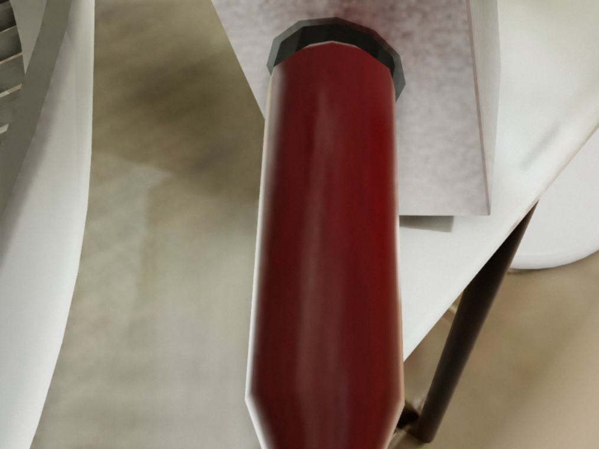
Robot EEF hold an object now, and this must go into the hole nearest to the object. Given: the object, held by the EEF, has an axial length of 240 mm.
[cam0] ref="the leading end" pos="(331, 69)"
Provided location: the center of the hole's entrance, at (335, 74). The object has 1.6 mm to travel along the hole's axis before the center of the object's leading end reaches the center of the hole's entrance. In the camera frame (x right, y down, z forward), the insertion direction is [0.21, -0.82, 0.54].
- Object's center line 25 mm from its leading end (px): (328, 201)
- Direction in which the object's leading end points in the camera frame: [0.04, -0.90, 0.44]
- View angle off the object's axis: 51°
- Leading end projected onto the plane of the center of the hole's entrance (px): (333, 62)
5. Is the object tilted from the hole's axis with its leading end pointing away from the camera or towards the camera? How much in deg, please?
6° towards
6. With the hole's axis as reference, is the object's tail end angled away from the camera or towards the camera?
Away
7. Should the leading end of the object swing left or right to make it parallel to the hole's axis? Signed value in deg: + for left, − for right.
-11
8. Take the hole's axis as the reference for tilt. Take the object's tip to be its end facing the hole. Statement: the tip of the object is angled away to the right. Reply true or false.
false
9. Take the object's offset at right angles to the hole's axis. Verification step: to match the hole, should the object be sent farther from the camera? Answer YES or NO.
YES
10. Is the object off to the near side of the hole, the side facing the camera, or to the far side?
near
